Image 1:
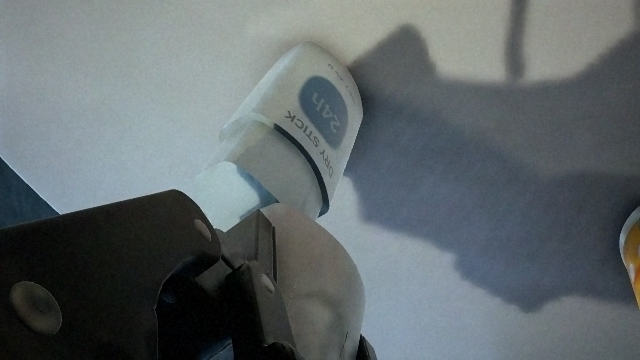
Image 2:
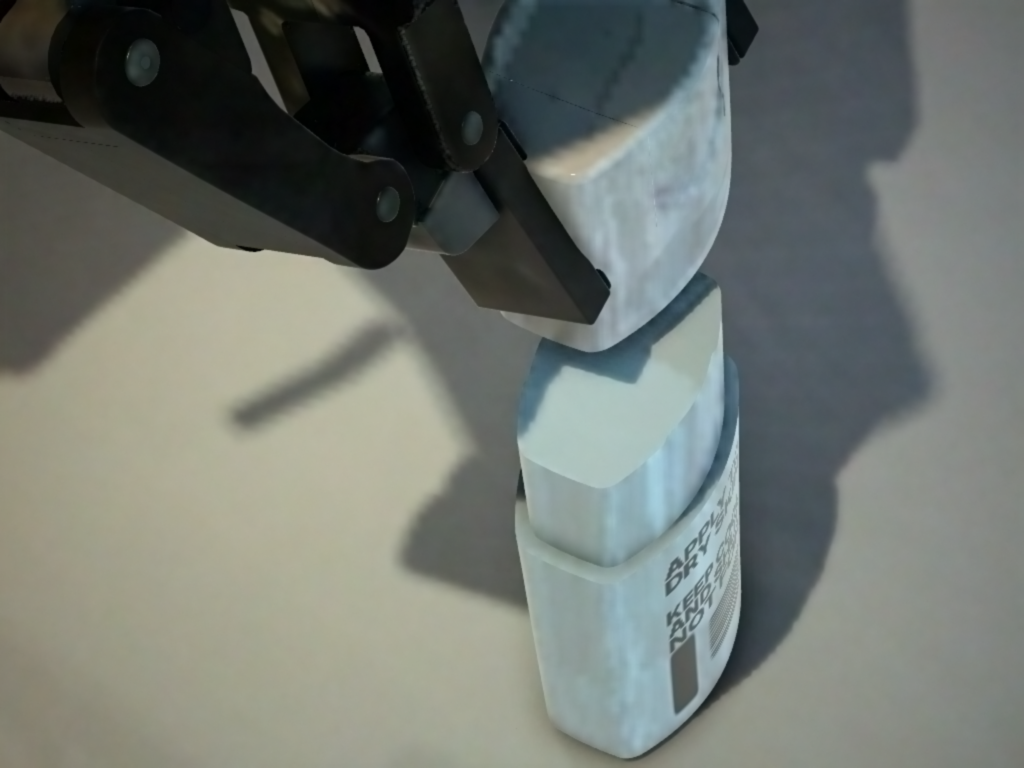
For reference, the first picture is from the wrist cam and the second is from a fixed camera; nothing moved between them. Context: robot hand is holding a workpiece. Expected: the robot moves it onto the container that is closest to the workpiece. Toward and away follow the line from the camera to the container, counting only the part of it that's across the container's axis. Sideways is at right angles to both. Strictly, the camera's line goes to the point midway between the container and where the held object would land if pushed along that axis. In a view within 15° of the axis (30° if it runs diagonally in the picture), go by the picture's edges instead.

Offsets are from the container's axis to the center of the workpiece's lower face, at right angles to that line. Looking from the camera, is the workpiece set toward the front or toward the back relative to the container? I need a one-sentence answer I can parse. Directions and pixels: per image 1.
It is set toward the back.
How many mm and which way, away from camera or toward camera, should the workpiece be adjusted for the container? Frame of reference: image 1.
1.5 mm toward the camera.
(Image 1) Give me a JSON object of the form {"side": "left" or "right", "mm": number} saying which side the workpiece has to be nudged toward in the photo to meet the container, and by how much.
{"side": "left", "mm": 20.8}
